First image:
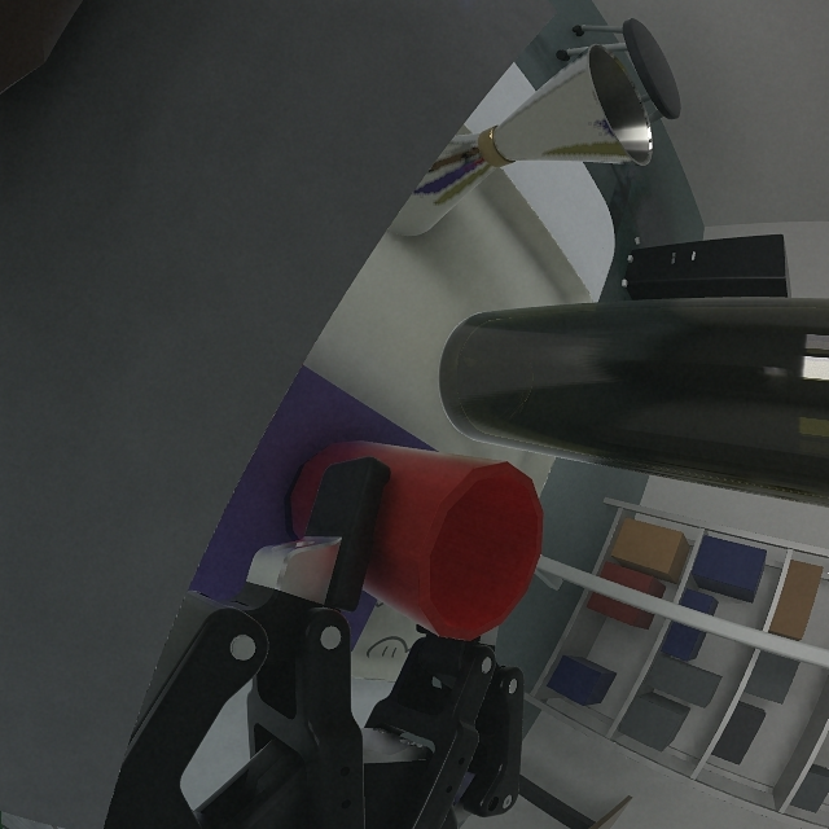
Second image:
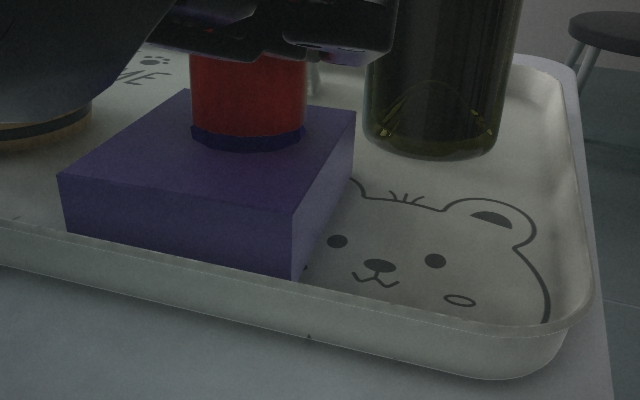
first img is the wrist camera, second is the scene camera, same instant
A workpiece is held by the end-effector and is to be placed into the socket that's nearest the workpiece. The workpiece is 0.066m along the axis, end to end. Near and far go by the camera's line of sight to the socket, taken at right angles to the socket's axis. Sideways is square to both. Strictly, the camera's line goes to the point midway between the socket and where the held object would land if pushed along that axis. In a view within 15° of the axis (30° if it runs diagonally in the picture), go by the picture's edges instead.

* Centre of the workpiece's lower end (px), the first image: (348, 503)
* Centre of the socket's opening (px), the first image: (342, 505)
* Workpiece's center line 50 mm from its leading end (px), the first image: (445, 539)
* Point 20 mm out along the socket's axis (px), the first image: (371, 522)
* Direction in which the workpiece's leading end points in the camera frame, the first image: [-0.63, -0.03, 0.78]
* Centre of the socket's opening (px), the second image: (248, 129)
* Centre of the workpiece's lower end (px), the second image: (248, 118)
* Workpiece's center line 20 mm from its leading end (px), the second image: (248, 68)
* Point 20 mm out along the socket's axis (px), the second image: (247, 80)
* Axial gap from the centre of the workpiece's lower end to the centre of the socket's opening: 3.7 mm
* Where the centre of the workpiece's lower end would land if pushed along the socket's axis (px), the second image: (249, 127)
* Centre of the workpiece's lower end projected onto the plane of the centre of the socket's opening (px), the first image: (343, 500)
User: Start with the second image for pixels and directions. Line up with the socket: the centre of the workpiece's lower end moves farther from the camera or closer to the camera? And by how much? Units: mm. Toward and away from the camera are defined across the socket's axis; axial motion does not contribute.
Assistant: Closer, 1.9 mm
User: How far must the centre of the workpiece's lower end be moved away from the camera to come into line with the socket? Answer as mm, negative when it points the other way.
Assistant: -1.9
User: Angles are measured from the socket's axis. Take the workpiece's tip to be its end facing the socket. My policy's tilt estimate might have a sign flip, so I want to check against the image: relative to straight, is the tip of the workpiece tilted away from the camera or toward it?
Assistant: The tip is tilted toward the camera.
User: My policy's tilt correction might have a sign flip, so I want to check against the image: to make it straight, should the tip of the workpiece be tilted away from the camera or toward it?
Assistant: The tip should be tilted away from the camera.
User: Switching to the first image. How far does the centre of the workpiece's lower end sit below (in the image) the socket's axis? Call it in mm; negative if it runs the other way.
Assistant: -1.8
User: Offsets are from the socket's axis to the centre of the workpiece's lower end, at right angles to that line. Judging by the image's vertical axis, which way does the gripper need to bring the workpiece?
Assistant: Down
